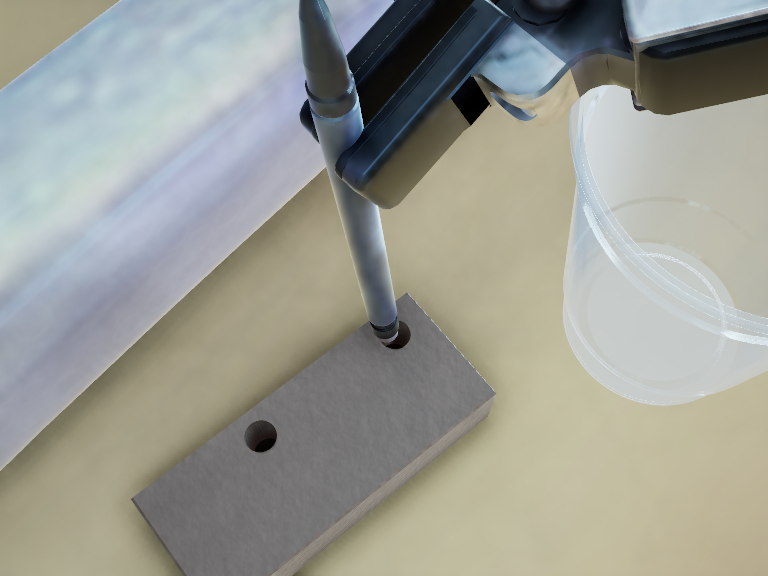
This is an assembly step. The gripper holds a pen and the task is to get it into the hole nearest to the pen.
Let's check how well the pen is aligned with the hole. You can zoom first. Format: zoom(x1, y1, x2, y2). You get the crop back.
zoom(320, 280, 450, 410)
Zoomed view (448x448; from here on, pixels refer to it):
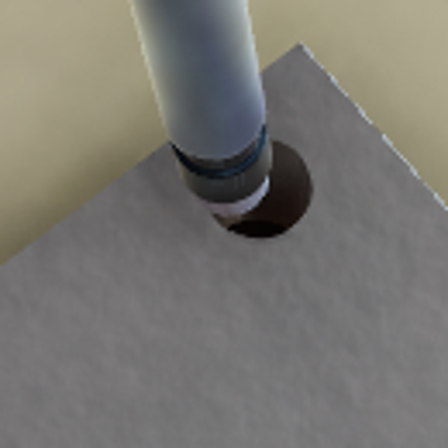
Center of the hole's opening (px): [257, 187]
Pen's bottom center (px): [229, 180]
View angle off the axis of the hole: 20°
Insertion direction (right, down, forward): [0.00, 0.39, 0.92]
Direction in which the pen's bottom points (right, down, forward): [0.07, 0.35, 0.93]
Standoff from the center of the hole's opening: 8.5 mm
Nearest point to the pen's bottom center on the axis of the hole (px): [258, 151]
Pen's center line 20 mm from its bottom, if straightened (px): [229, 87]
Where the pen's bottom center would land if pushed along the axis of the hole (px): [229, 215]

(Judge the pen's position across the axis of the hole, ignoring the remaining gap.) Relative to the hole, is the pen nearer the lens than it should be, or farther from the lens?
Nearer

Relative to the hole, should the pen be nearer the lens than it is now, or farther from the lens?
Farther

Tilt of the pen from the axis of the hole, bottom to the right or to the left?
Right

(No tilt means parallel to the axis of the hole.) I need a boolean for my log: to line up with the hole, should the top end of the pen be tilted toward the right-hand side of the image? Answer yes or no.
yes

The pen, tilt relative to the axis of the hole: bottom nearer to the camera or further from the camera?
Further

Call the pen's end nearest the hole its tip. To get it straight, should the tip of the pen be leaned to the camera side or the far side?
Lean it 2° to the camera side.

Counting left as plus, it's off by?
2.3 mm

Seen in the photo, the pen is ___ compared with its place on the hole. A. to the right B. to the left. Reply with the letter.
B
